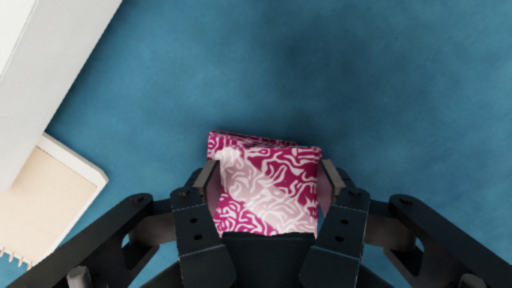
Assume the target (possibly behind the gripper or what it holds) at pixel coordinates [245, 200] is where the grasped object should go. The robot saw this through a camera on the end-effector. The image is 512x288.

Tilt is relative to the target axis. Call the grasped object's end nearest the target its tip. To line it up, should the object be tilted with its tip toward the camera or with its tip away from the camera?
Tilt it 15.7° with its tip toward the camera.

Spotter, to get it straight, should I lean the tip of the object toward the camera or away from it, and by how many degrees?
Toward the camera, 15.7°

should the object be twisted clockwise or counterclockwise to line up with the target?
clockwise

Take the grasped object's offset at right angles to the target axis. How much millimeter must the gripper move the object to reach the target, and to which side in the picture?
17 mm to the left

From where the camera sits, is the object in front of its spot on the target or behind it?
in front

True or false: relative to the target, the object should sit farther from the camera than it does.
True

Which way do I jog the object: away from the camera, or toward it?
away
